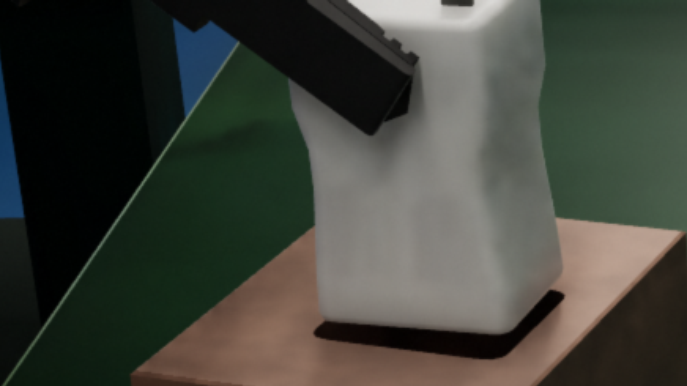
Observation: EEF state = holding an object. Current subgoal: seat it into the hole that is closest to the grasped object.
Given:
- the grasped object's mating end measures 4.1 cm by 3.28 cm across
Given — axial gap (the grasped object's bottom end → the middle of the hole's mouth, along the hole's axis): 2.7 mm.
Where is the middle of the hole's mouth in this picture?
(439, 314)

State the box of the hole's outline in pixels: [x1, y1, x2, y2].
[305, 269, 571, 362]

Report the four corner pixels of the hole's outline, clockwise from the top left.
(305, 337), (383, 269), (571, 291), (500, 362)

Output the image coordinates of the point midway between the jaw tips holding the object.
(438, 62)

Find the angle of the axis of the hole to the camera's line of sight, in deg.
65.9°

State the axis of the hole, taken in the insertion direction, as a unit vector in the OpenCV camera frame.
[0.07, 0.91, 0.42]

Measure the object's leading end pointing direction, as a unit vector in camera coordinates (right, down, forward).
[0.08, 0.91, 0.41]

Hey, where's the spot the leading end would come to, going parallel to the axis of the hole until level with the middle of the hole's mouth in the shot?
(444, 310)

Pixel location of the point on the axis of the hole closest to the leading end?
(438, 301)

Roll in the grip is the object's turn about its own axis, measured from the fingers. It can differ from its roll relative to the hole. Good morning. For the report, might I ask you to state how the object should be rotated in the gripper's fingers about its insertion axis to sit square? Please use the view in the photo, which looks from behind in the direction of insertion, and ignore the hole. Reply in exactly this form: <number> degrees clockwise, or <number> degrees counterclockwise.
2.0 degrees clockwise

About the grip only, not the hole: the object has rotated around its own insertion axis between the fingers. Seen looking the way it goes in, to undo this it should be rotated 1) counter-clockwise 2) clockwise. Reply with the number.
2

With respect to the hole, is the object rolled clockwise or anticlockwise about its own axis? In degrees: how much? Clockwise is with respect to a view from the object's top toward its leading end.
Anticlockwise, 3.0°

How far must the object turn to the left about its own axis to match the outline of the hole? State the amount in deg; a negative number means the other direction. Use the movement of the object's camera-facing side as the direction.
3.0

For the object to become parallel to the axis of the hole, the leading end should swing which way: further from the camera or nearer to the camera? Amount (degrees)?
Further, 0.8°

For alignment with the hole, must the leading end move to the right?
No

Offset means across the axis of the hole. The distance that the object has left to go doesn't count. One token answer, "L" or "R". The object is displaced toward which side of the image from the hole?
R

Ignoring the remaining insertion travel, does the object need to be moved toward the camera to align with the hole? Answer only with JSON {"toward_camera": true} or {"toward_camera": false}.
{"toward_camera": true}

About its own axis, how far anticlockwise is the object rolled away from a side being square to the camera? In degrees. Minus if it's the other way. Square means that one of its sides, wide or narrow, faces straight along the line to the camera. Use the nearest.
-25.5

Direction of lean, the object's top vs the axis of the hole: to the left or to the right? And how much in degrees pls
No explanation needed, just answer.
Left, 0.9°

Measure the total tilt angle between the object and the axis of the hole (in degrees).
1.2°
